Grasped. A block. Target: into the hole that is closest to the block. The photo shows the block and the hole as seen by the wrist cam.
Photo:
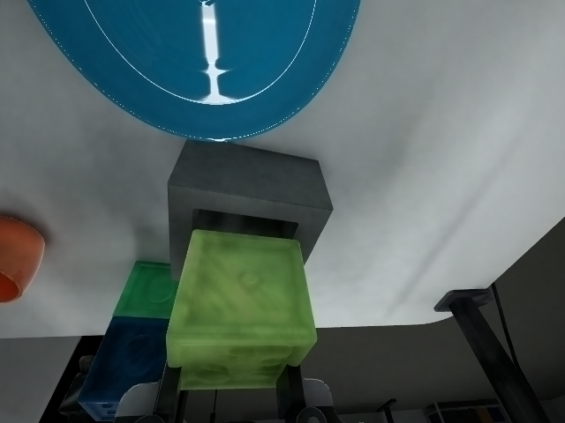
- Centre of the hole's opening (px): (240, 249)
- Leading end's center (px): (240, 266)
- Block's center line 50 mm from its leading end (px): (236, 360)
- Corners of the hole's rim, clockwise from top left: (192, 207), (299, 222), (275, 279), (189, 271)
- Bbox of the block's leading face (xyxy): [190, 226, 299, 294]
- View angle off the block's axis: 52 degrees
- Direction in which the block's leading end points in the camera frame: [-0.09, -0.65, 0.76]
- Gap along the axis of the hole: 10.0 mm
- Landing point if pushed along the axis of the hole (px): (241, 252)

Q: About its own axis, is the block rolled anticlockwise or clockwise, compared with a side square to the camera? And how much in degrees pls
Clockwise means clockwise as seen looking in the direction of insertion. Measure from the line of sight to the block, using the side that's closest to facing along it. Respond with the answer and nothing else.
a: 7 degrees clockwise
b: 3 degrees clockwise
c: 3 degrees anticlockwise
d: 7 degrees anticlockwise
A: a

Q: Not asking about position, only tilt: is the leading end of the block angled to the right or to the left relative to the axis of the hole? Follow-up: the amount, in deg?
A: Left, 1 degree

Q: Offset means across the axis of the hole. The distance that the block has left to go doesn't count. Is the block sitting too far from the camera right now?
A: Yes

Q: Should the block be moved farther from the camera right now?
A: No

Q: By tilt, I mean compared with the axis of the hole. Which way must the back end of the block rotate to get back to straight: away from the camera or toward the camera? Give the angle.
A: Away from the camera, 2°

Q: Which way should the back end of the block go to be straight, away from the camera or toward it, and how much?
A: Away from the camera, 2 degrees.

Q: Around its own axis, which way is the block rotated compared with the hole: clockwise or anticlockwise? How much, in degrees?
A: Anticlockwise, 1 degree

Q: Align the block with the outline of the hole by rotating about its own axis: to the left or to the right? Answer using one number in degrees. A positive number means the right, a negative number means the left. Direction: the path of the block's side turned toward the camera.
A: +1
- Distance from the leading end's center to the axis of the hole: 3.1 mm
